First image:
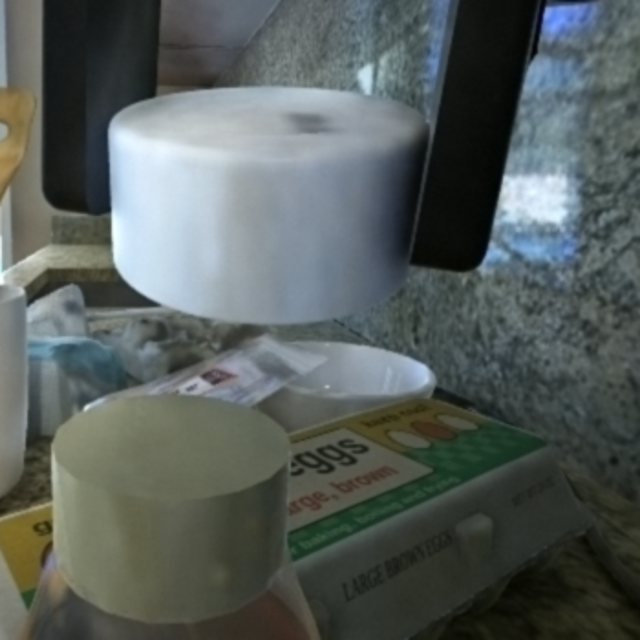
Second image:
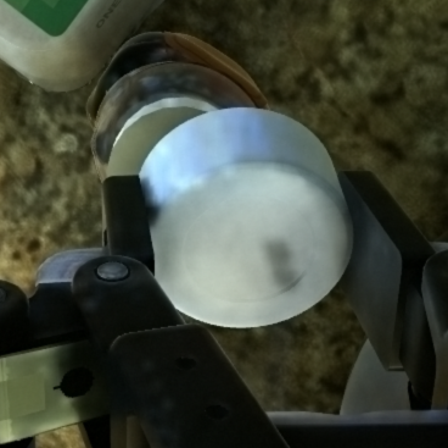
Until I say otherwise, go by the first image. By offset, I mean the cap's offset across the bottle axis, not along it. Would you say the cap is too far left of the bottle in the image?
No

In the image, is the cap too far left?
No

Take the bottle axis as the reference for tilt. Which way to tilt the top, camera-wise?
Away from the camera.

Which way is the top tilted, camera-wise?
Toward the camera.
